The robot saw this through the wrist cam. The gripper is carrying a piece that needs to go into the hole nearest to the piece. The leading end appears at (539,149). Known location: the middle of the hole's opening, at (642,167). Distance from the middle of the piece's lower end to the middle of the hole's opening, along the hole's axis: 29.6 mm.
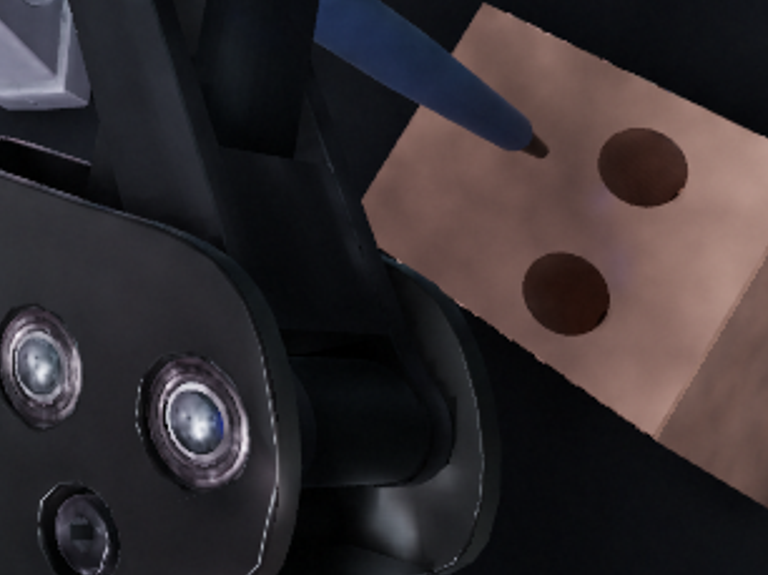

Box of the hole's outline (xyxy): [598, 127, 688, 207]
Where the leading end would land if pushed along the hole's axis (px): (623,214)
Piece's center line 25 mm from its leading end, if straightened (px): (459,88)
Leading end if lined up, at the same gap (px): (559,99)
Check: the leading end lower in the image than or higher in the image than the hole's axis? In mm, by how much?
5.6 mm lower
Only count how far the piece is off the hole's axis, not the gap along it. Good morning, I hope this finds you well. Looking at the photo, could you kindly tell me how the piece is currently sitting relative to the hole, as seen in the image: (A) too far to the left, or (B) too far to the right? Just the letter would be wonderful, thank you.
A
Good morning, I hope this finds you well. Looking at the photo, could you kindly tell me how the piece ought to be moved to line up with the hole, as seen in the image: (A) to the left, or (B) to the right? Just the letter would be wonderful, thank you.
B
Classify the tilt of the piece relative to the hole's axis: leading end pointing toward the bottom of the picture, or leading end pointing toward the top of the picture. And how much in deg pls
1° up
